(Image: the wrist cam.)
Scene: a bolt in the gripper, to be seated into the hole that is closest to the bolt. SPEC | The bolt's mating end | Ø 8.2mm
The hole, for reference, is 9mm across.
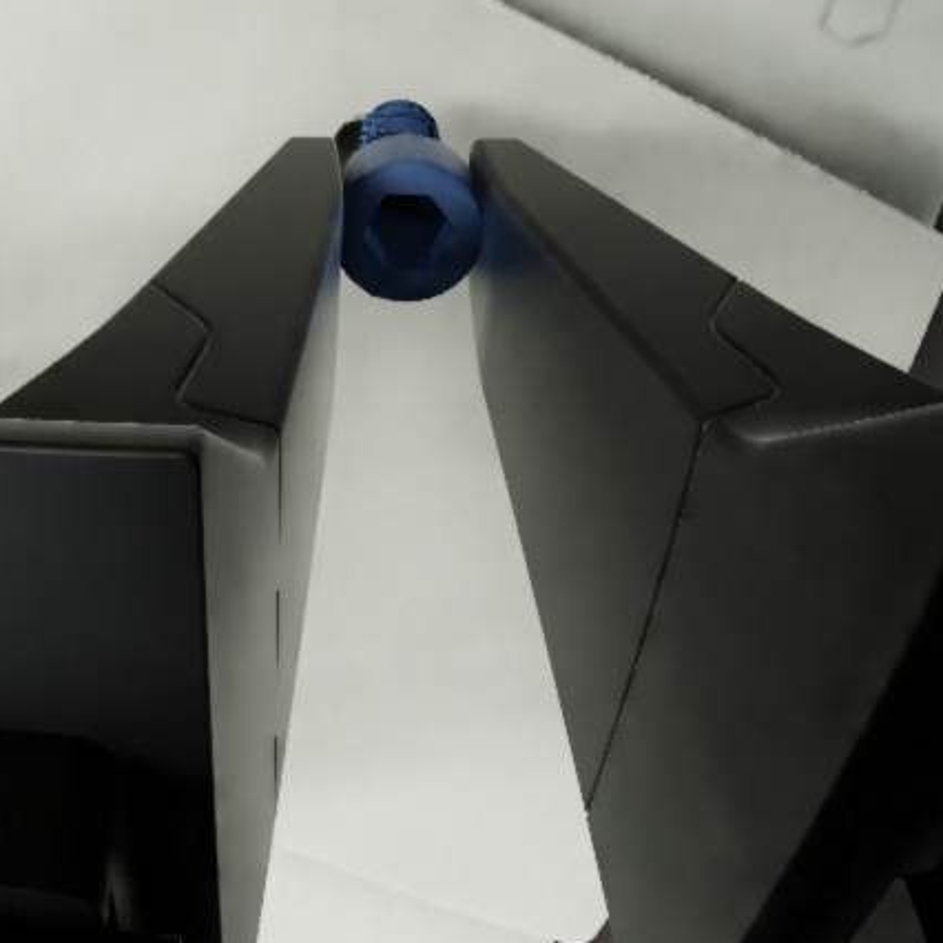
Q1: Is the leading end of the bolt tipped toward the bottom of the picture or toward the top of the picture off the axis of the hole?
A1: Up
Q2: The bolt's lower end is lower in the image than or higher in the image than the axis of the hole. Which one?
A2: Higher
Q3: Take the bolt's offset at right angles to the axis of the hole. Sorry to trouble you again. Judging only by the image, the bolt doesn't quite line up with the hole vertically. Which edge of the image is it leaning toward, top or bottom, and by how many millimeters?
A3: Top, 1.2 mm
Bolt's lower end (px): (398, 136)
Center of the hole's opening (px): (371, 152)
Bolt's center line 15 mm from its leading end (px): (403, 182)
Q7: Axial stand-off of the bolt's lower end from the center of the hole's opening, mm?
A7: Hard to tell from nearly end-on: roughly 7 to 22 mm. A look from the side would help.
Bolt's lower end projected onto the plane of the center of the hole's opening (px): (384, 141)
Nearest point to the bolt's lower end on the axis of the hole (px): (384, 147)
